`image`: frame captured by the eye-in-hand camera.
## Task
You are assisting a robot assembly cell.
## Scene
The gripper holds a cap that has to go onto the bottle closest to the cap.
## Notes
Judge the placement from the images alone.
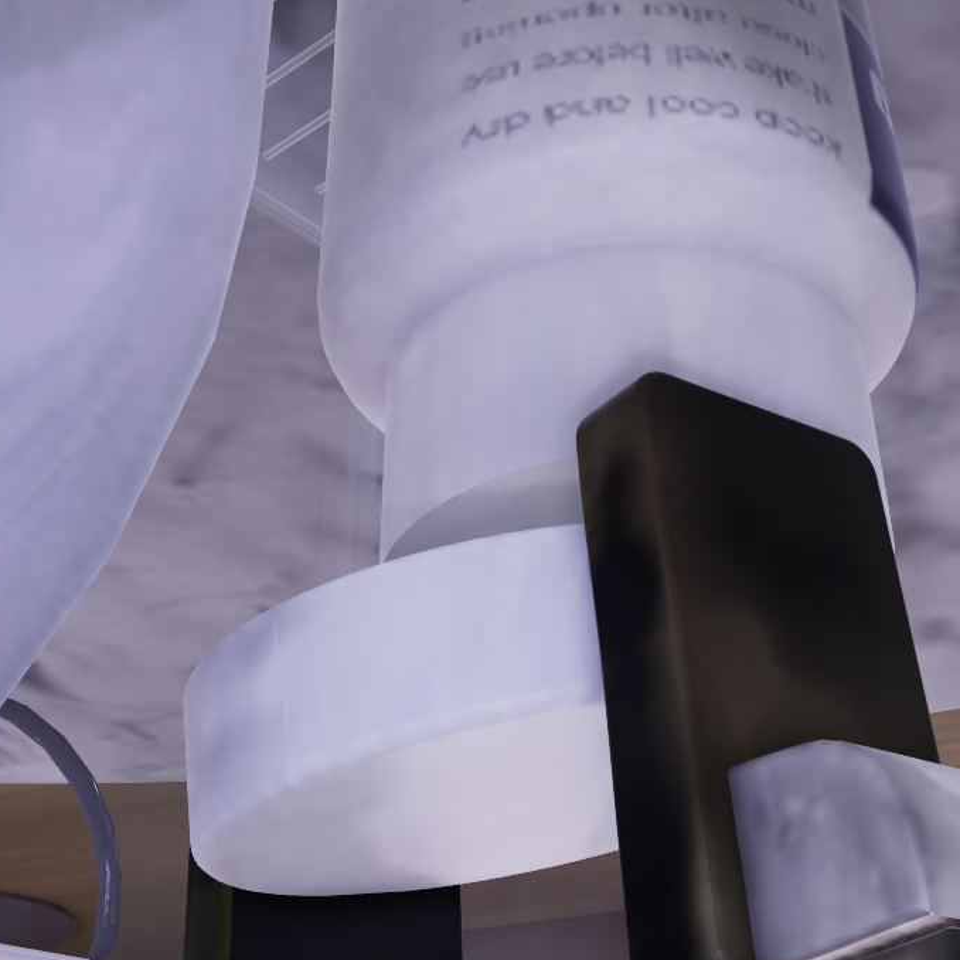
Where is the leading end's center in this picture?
[507, 652]

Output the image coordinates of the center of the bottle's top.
[639, 582]

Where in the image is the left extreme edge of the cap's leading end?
[189, 716]

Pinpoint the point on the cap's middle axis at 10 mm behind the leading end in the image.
[530, 785]

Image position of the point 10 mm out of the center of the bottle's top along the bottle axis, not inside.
[648, 702]

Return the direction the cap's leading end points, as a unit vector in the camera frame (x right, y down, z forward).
[-0.21, -0.84, 0.49]

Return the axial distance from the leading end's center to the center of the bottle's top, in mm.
6.6 mm

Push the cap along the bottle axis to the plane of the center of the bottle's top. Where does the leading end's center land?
[505, 572]

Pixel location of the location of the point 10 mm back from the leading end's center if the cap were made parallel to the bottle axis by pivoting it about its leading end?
[511, 783]

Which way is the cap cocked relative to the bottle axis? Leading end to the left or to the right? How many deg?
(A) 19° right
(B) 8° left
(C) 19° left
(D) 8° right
B

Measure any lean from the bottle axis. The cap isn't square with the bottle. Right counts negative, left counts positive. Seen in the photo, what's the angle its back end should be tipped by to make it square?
8°

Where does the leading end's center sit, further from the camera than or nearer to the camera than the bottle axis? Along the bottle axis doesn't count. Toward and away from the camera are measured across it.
nearer

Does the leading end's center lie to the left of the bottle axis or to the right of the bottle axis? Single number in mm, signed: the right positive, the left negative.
-10.3

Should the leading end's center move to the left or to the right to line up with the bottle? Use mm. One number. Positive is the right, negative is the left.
10.3

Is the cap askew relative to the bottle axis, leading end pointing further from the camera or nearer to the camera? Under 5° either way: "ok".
nearer

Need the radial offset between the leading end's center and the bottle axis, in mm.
10.8 mm
